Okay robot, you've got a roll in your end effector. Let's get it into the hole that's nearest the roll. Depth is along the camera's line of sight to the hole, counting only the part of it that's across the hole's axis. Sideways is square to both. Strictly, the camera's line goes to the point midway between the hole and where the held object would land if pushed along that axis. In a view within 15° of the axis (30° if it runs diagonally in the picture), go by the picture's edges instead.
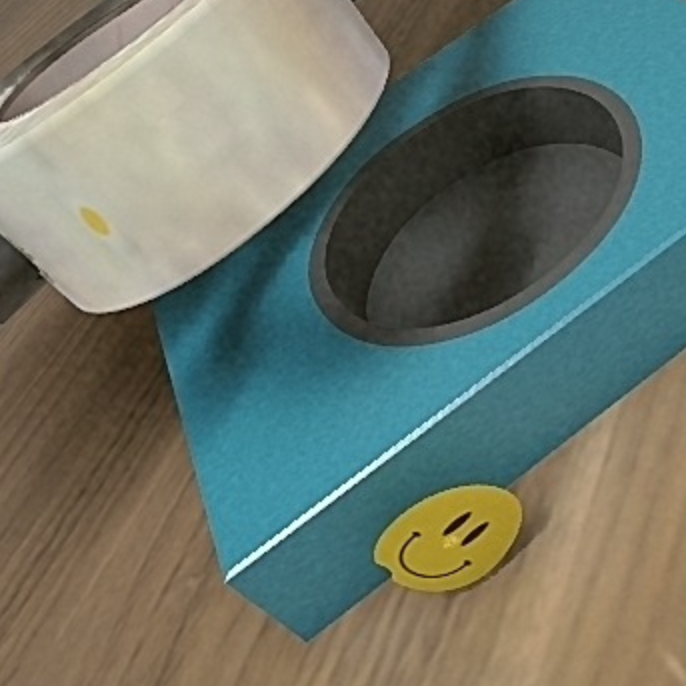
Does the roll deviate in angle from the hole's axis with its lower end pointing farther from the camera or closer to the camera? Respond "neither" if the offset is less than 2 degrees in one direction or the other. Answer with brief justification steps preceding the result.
If it were straight, the roll would be seen about 65° from end-on
It's seen about 72° from end-on
Its tail end leans 72 - 65 = 7° farther from the camera, so its lower end points closer to the camera
So: Closer

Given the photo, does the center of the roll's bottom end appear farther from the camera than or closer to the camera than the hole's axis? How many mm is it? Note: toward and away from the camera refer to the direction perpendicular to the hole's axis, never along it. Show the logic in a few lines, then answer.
Lower end at [232, 164], hole at [470, 195]
Gap along the axis ≈ 38.8 mm
Pushed straight in, it lands at [350, 307]
Its miss has a component of 21.3 px closer to the camera
Scale that way ≈ 2.86 px/mm
Offset = 21.3 / 2.86 = 7.4 mm
So: 7.4 mm closer

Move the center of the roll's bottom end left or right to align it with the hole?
Right

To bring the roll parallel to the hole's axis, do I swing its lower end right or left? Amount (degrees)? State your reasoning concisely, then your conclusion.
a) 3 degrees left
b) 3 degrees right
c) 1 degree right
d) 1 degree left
Lower end at [232, 164]
20 mm back along its center line: [150, 72]
If it were straight, that would be at [156, 73]
The difference has a component of 5.9 px left
At about 6.43 px/mm, that's 5.9 / 6.43 = 0.9 mm
Its tail end leans asin(0.9 / 20) = 3° that way, so its lower end points right
So: a

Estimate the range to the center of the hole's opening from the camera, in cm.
19.2 cm

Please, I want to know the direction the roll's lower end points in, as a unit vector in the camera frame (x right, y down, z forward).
[0.49, 0.70, 0.52]
